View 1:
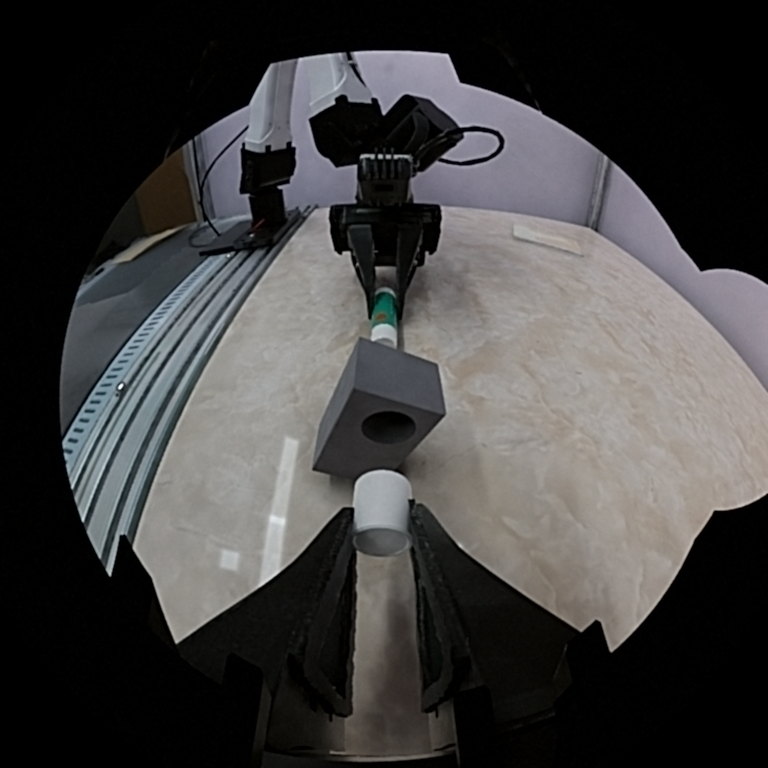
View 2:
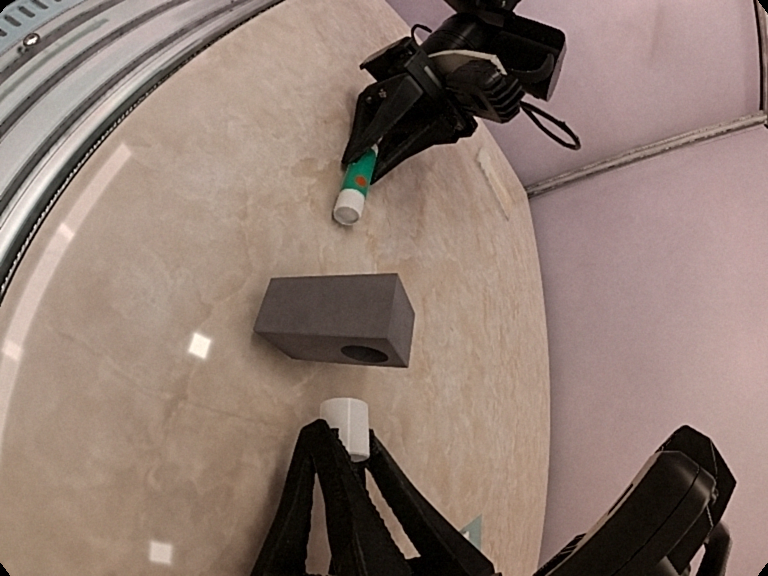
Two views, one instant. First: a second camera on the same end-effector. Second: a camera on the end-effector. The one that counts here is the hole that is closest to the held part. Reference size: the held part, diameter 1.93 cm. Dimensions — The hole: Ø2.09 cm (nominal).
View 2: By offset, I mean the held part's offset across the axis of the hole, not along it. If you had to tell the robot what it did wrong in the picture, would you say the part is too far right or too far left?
I'd say it's too far left.
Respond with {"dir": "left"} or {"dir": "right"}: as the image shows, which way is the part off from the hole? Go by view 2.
{"dir": "left"}
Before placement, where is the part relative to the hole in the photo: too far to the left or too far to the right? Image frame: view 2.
It's too far to the left.
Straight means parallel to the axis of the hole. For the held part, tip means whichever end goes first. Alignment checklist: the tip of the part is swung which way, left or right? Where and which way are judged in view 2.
left
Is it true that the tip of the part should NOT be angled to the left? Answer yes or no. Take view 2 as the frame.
yes
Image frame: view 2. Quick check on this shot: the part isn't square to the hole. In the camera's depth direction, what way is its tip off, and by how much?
Away from the camera, 13°
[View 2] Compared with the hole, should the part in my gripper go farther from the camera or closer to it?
It should go closer to the camera.
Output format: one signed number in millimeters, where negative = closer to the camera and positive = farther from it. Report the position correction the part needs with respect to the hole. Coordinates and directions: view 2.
-1.8
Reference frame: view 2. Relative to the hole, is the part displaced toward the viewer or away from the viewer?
Away from the viewer
